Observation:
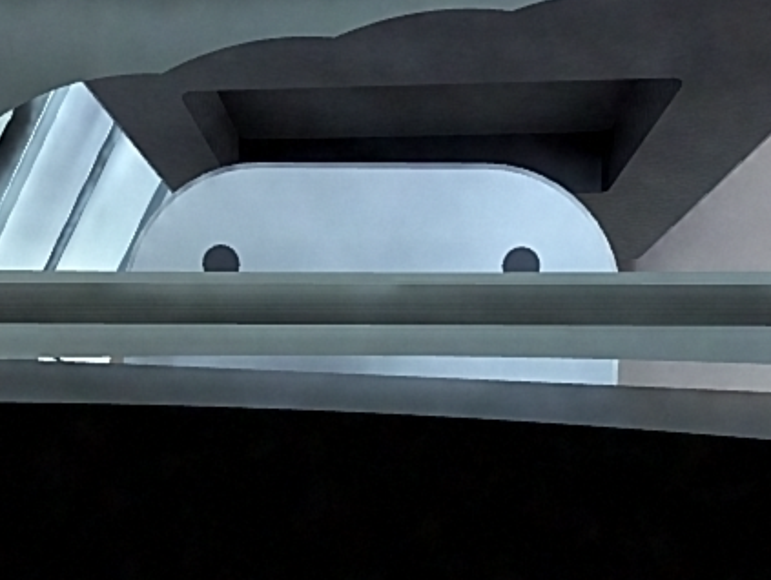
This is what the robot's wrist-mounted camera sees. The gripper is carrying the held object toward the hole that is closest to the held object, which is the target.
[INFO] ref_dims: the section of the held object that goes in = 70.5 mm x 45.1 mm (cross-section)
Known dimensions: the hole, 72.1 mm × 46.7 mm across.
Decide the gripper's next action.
Swing the held object's back end 4 degrees closer to the camera, pivoting on its leading end. Turn it 3 degrees counterclockwise, as seen from its back end. Move the held object 8.7 mm right. Then slide it straight in.

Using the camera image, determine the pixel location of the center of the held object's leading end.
(371, 198)

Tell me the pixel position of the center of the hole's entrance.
(422, 149)

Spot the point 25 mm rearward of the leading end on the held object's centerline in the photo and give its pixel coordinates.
(368, 347)

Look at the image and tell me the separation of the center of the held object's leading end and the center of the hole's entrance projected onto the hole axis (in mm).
7.9 mm

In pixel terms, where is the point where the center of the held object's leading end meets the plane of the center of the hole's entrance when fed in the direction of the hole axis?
(371, 150)

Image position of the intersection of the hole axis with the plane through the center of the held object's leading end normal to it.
(422, 197)

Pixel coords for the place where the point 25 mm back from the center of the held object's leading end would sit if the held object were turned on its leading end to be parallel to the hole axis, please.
(369, 345)
